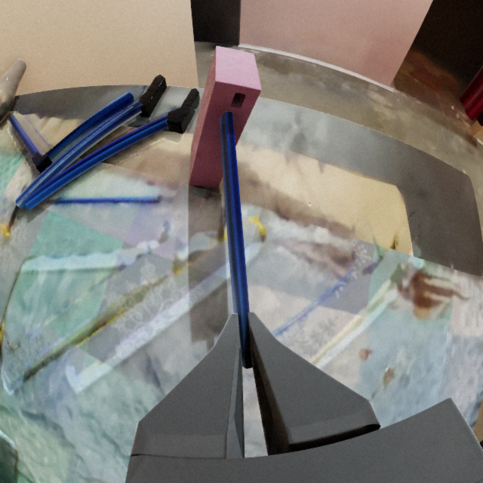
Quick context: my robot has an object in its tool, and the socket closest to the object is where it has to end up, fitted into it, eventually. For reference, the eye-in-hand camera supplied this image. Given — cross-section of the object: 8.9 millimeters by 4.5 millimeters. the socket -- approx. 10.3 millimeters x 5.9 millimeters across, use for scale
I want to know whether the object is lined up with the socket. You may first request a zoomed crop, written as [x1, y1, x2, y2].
[150, 80, 270, 200]
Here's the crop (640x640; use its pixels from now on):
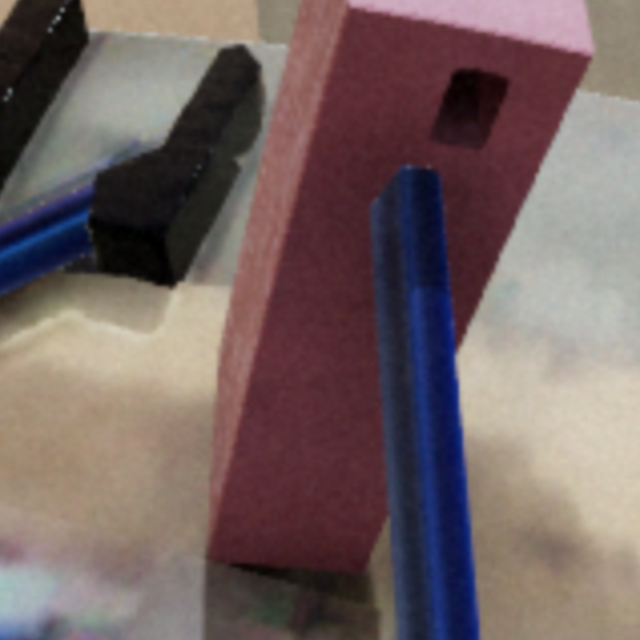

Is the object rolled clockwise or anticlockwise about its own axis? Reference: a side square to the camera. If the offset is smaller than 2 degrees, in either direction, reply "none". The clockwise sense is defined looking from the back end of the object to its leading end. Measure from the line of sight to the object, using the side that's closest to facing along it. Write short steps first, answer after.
Across its leading end, its midline runs from [384, 185] to [425, 193]
Square to the camera, that would run from [382, 191] to [427, 187]
So it's rolled about 26° clockwise
=> Clockwise

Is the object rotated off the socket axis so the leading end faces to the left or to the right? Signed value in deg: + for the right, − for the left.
-1

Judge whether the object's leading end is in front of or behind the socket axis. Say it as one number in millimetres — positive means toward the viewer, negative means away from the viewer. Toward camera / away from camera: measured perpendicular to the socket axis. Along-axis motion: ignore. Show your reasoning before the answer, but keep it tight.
Leading end at [404, 189], socket at [469, 109]
Gap along the axis ≈ 4.5 mm
Pushed straight in, it lands at [403, 161]
Its miss has a component of 48.3 px away from the viewer
Scale that way ≈ 7.33 px/mm
Offset = 48.3 / 7.33 = 6.6 mm
=> -6.6

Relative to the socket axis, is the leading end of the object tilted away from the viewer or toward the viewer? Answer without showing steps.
Toward

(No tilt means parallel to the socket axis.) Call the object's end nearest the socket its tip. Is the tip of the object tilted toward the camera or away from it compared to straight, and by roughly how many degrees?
Toward the camera, 14°

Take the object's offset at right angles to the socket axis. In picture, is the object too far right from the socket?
No
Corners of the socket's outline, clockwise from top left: [455, 65], [513, 76], [482, 151], [427, 141]
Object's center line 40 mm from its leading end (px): [432, 553]
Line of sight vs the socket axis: 38 degrees
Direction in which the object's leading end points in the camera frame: [-0.08, -0.99, 0.10]
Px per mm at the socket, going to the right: 10.1
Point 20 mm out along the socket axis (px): [481, 241]
